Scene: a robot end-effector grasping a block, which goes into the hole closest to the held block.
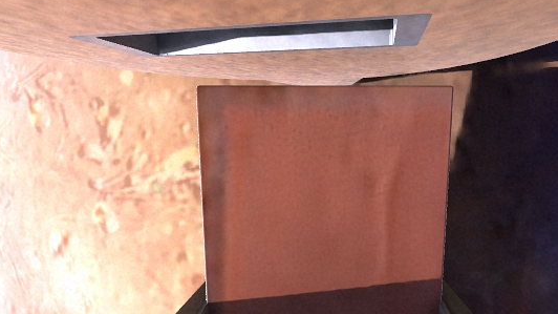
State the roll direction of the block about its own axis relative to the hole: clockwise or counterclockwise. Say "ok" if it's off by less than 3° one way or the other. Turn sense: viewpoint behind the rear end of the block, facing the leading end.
Clockwise
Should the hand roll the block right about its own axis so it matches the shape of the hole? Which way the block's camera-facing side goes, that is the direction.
No
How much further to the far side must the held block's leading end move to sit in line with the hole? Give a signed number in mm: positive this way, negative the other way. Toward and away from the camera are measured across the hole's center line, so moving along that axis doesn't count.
-11.9
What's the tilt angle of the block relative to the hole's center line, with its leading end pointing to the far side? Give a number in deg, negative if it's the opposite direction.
-6
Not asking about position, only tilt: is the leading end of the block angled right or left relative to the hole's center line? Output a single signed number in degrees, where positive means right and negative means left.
-1
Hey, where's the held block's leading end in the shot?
[323, 85]
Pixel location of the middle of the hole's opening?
[249, 41]
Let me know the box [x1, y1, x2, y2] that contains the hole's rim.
[93, 18, 397, 55]
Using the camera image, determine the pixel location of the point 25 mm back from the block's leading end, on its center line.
[323, 176]
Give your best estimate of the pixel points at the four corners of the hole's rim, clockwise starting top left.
[93, 37], [397, 18], [393, 45], [157, 55]
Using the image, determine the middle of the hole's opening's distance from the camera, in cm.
7.1 cm
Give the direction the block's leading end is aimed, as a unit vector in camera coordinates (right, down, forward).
[0.00, -0.99, -0.13]
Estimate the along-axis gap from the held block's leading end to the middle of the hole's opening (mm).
8.2 mm
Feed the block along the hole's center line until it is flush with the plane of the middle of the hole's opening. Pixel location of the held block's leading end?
[324, 54]
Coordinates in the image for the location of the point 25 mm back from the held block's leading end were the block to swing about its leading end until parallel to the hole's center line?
[323, 178]
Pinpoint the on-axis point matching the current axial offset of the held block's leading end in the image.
[249, 78]
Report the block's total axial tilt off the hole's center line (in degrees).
6°
